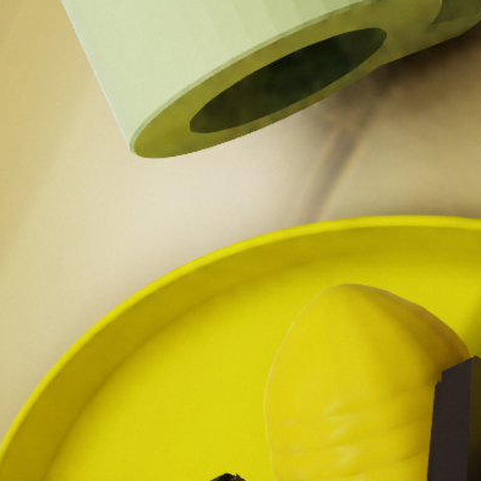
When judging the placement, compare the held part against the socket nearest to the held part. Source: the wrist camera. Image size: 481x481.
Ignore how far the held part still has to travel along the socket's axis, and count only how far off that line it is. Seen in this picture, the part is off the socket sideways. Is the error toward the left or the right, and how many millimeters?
Toward the left, 8.3 mm

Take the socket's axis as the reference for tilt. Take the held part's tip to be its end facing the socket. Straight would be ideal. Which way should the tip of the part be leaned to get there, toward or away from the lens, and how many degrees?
Away from the lens, 2°

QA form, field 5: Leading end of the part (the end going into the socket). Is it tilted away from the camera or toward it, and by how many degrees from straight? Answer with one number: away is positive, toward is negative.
-2°

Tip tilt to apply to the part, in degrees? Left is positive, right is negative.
+7°

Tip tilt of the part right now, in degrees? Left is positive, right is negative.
-7°

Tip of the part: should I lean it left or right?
Left.

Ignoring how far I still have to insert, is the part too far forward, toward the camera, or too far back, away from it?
It's too far forward.

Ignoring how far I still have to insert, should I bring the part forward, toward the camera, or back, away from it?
I should bring it back.

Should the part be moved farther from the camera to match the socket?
Yes
